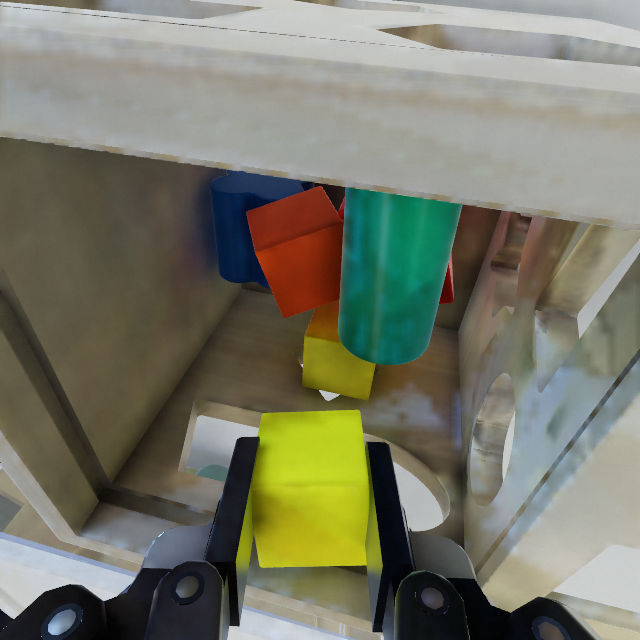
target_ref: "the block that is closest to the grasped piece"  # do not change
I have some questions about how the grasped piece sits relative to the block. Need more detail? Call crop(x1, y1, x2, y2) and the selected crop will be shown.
crop(170, 260, 490, 580)
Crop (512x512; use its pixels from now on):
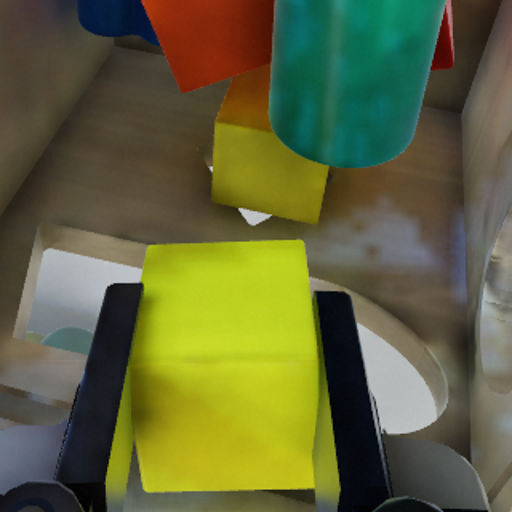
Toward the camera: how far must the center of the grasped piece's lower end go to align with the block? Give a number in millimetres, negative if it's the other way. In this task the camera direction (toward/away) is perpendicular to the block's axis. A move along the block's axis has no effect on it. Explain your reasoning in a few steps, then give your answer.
Leading end at (229, 300), block at (267, 176)
Gap along the axis ≈ 40.4 mm
Pushed straight on, it lands at (269, 161)
Its miss has a component of 14.8 px toward the camera
Scale that way ≈ 2.83 px/mm
Offset = 14.8 / 2.83 = 5.2 mm
=> -5.2
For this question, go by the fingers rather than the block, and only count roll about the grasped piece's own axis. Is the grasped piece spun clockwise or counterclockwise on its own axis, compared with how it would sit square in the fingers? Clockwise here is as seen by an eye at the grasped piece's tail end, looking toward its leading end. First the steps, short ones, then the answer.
Across its leading end, its midline runs from (155, 303) to (305, 298)
Square in the fingers, that would run from (154, 297) to (304, 304)
So it's rolled about 6° counterclockwise
=> Counterclockwise
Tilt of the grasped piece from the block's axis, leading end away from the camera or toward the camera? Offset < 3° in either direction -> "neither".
Away
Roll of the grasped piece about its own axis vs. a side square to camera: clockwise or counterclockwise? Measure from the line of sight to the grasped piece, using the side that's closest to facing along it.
Counterclockwise
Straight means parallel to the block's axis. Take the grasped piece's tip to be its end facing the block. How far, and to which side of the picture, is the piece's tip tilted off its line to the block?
10° to the left
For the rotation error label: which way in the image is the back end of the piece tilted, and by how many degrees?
Right, 10°
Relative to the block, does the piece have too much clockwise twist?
No.
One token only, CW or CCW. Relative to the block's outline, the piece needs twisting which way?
CW
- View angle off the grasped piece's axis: 42°
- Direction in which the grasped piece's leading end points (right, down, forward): [0.01, -0.43, 0.90]
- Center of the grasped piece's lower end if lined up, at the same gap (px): (229, 315)
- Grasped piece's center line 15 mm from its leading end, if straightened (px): (210, 370)
